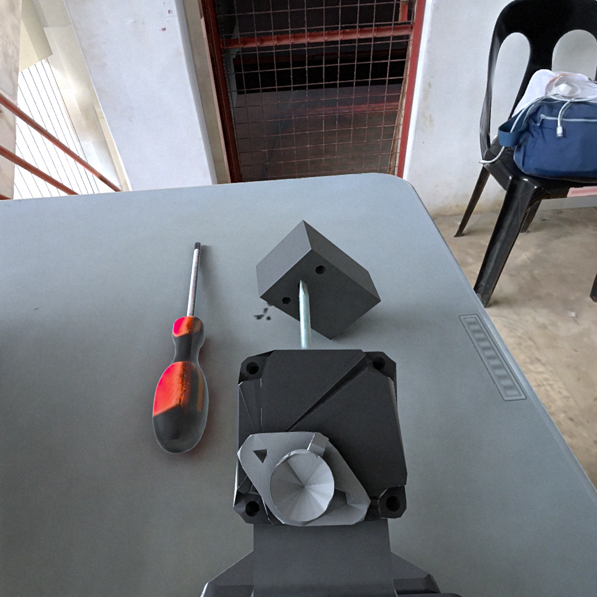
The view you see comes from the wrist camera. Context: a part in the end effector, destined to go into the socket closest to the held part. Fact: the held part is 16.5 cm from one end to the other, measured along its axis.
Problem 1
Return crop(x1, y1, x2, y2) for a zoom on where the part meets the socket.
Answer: crop(260, 240, 360, 340)
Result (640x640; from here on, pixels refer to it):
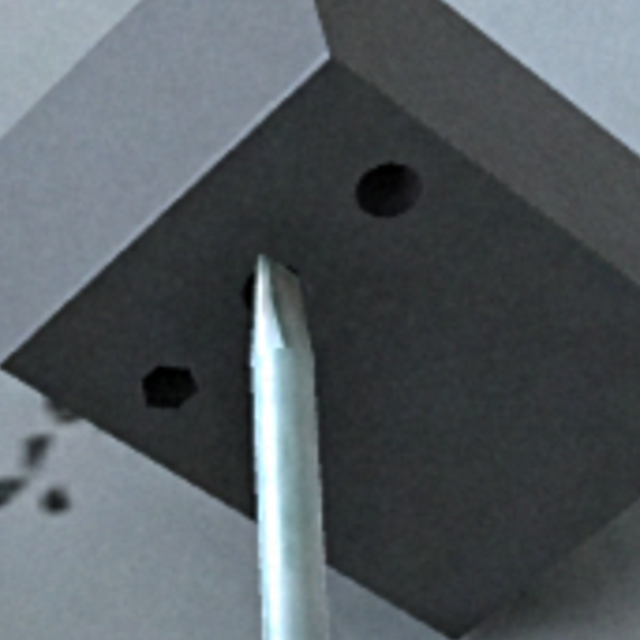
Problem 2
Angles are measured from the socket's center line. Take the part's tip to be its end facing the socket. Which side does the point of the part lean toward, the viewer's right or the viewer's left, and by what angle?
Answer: The viewer's right, 8°
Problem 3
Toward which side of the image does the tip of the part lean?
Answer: Right
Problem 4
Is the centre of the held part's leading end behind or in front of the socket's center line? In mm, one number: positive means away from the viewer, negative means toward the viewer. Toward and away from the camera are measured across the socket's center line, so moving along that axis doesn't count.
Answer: -4.8
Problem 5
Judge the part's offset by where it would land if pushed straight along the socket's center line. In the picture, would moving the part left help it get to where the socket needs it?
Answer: Yes
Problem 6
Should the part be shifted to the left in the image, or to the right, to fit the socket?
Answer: It should be shifted to the left.
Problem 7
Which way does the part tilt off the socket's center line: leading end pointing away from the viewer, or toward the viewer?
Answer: Toward
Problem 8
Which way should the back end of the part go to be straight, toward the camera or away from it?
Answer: Toward the camera, by 9°.
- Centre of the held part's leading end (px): (278, 267)
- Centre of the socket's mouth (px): (275, 291)
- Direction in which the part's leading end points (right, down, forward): [-0.03, -0.78, 0.62]
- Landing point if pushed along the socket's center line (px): (275, 254)
